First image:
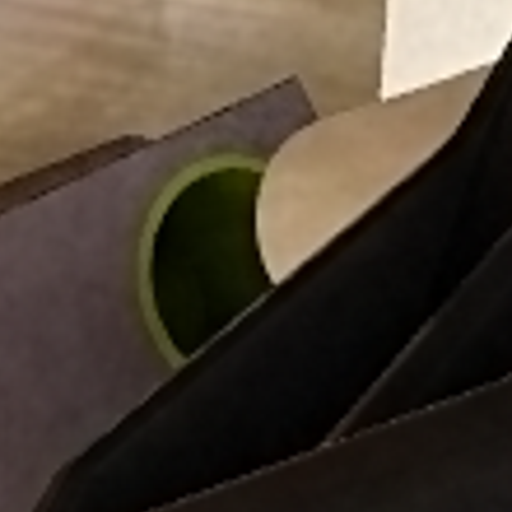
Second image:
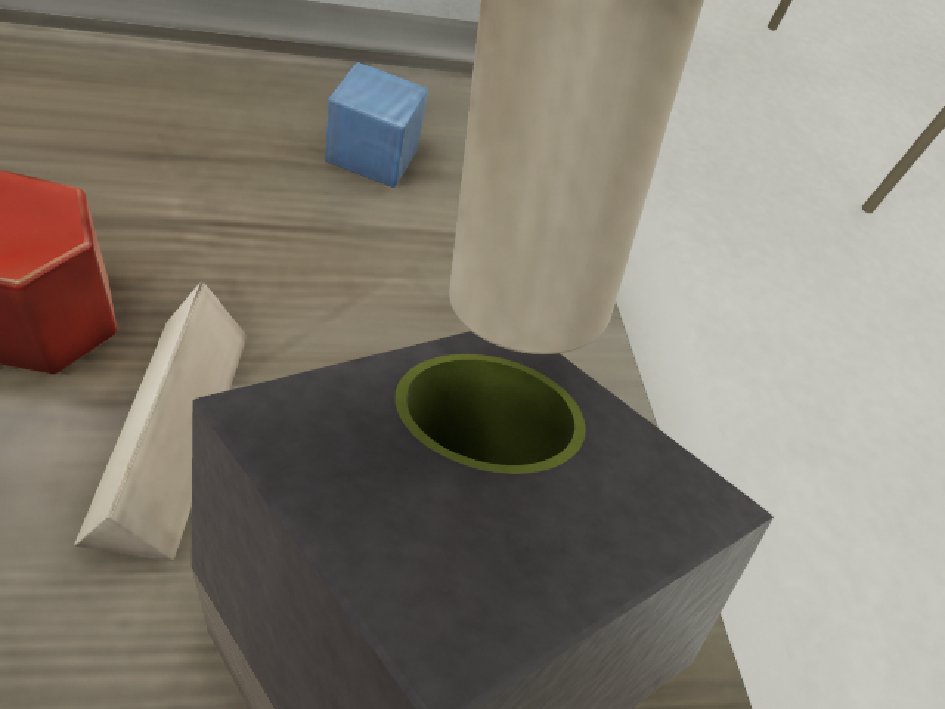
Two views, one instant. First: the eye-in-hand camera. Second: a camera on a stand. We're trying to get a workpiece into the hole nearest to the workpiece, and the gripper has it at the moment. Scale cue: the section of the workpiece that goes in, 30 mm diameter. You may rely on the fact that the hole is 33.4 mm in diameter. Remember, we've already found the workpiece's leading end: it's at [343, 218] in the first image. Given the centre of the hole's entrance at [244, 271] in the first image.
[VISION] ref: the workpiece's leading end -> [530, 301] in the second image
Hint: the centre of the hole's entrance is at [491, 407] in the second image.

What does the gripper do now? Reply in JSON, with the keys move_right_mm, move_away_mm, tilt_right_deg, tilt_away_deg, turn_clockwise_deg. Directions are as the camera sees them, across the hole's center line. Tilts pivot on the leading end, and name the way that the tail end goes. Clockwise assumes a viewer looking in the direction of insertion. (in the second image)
{"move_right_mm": -1.8, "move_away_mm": -3.7, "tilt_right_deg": 3, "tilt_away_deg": 11, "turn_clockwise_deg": 0}
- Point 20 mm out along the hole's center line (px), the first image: [318, 240]
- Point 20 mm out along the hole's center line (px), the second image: [514, 319]
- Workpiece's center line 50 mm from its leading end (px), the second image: [585, 20]
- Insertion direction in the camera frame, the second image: [-0.20, 0.83, 0.52]
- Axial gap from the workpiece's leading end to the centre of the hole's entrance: 22.4 mm
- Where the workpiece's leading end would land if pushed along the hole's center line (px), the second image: [503, 399]
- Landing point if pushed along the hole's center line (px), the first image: [259, 253]
